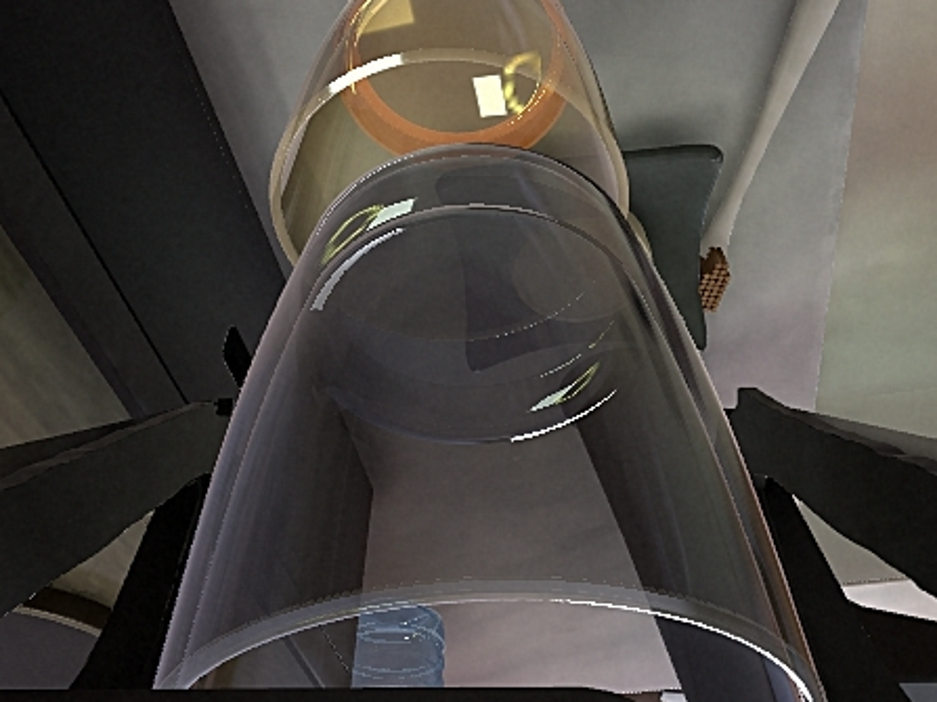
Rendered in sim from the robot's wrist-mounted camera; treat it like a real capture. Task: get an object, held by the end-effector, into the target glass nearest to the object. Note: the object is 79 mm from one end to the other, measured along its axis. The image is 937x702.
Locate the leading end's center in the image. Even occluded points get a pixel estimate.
[472, 281]
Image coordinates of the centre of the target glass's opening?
[450, 216]
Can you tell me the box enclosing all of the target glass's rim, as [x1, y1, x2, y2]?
[279, 63, 618, 334]
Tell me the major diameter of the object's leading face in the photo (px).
329 px
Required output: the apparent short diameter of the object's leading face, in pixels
253 px
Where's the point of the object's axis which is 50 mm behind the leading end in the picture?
[480, 520]
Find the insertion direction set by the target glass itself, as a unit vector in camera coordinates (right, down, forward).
[-0.01, -0.60, 0.80]
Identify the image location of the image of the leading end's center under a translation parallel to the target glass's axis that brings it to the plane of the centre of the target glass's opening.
[472, 234]
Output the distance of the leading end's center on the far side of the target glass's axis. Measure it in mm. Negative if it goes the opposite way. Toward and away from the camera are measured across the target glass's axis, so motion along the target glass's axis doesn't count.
4
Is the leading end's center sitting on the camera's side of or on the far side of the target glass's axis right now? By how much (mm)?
Far side, 4 mm
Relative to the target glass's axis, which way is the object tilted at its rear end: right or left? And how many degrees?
Right, 1°
